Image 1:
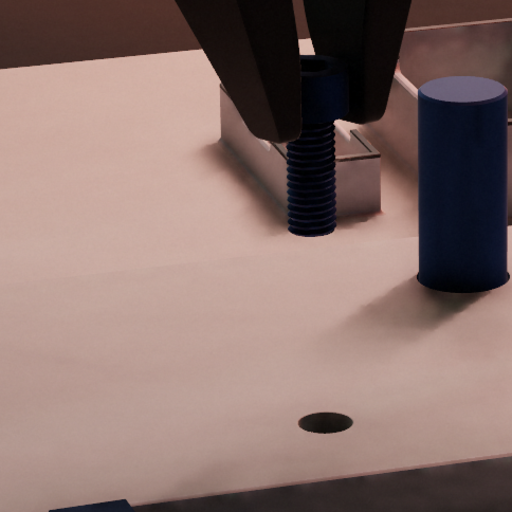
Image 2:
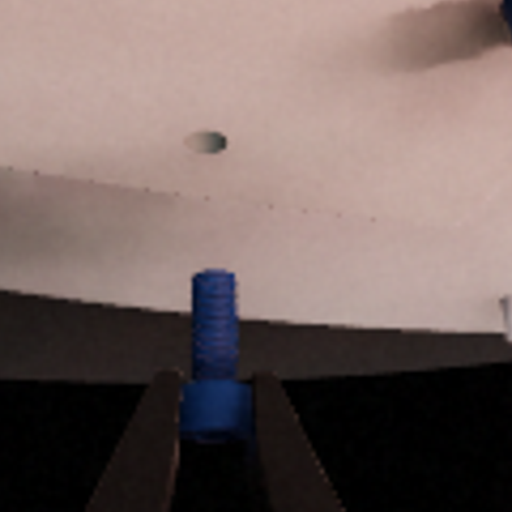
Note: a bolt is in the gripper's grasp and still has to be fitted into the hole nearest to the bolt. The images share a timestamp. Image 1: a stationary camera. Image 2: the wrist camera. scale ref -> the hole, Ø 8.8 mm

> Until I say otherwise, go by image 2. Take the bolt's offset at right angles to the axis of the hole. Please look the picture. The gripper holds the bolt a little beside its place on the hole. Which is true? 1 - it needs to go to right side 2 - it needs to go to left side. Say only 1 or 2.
2

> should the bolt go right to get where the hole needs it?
no

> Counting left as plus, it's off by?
-1.6 mm

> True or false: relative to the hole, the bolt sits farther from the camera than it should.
False

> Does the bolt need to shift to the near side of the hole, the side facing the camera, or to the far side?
far

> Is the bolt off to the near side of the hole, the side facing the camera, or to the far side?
near
